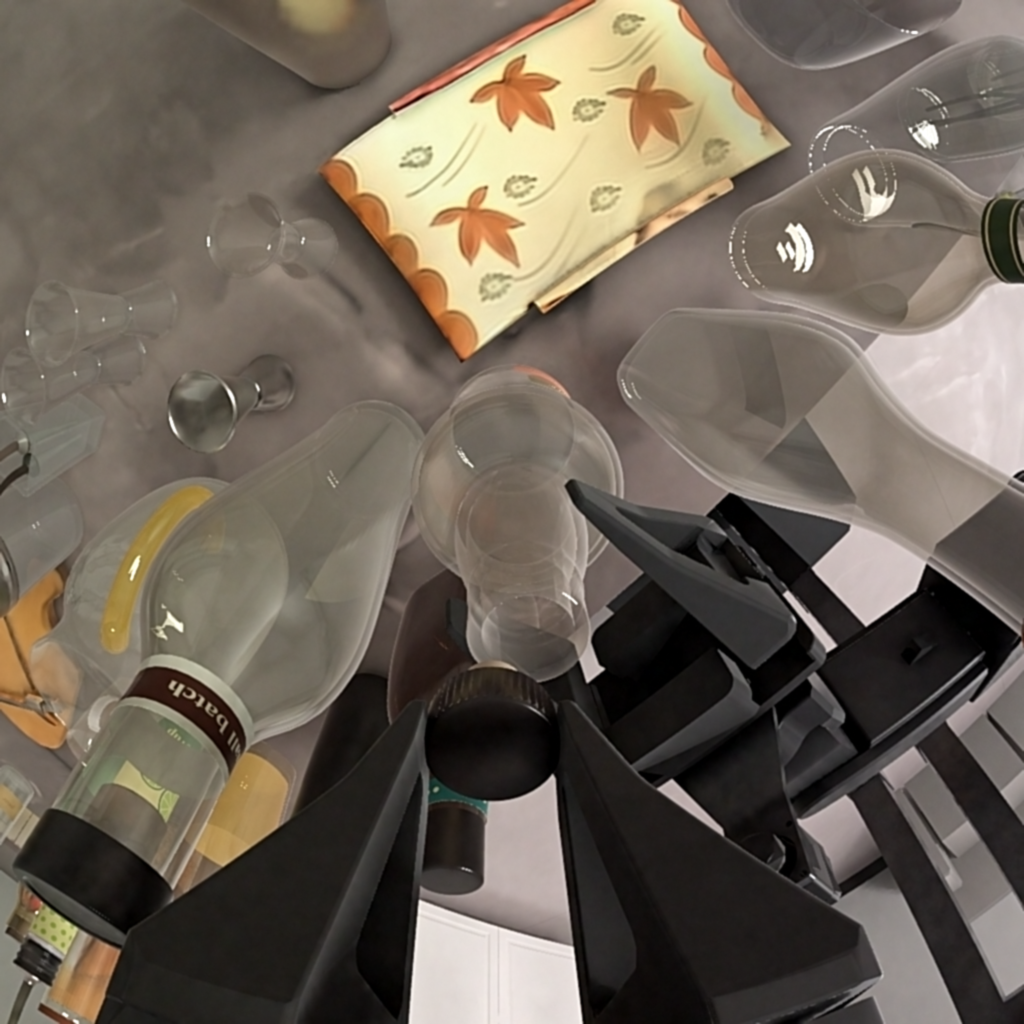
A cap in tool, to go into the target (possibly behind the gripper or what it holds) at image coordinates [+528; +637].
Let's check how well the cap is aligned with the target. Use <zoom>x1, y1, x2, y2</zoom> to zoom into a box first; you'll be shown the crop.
<zoom>360, 570, 640, 850</zoom>
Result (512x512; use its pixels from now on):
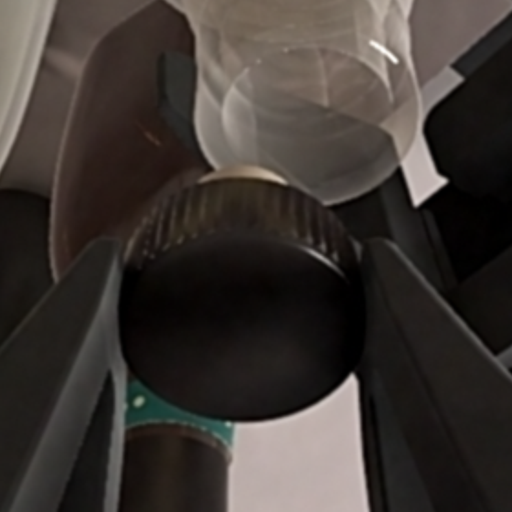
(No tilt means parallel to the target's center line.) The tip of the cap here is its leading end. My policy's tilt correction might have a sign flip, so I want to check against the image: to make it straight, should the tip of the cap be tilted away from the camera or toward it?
The tip should be tilted toward the camera.
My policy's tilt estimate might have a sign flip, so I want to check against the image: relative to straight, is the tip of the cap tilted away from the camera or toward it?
The tip is tilted away from the camera.
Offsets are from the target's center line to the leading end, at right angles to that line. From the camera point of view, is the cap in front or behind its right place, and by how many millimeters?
Behind, 11.1 mm
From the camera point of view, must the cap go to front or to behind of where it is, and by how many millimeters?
To front, 11.1 mm
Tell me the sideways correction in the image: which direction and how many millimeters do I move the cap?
Right, 9.1 mm
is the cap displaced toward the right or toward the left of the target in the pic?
toward the left
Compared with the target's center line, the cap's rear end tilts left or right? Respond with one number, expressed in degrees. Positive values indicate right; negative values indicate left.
1
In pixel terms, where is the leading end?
[241, 211]
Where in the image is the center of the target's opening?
[308, 123]
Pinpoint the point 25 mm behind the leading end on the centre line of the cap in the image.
[241, 324]
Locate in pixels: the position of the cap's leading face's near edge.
[239, 161]
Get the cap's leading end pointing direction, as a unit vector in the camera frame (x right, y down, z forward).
[-0.03, -0.20, 0.98]
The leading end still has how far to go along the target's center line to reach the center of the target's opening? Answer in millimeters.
4.8 mm
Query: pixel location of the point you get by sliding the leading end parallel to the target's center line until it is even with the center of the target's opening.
[242, 189]
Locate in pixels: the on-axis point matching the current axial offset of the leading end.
[310, 145]
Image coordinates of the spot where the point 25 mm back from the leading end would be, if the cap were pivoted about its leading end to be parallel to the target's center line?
[239, 353]
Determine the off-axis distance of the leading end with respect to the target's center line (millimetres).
14.4 mm
